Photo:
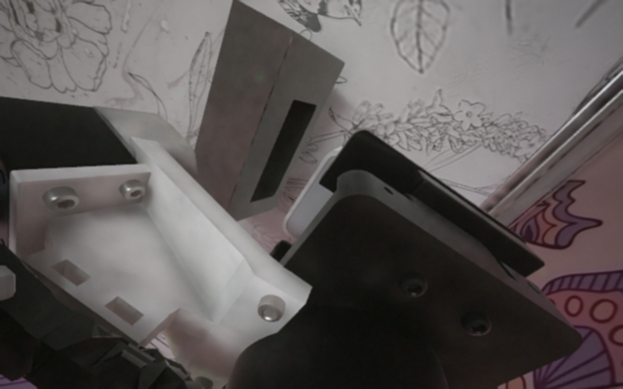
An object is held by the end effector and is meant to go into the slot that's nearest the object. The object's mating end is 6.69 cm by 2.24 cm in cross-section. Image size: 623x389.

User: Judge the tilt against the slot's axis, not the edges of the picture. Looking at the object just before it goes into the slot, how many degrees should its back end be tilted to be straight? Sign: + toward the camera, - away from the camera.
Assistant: +13°
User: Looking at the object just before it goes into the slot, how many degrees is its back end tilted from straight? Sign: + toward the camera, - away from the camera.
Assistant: -13°
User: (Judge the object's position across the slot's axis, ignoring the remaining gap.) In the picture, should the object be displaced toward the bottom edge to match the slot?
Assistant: No
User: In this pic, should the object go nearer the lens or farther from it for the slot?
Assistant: Nearer
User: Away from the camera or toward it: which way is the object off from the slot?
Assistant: away
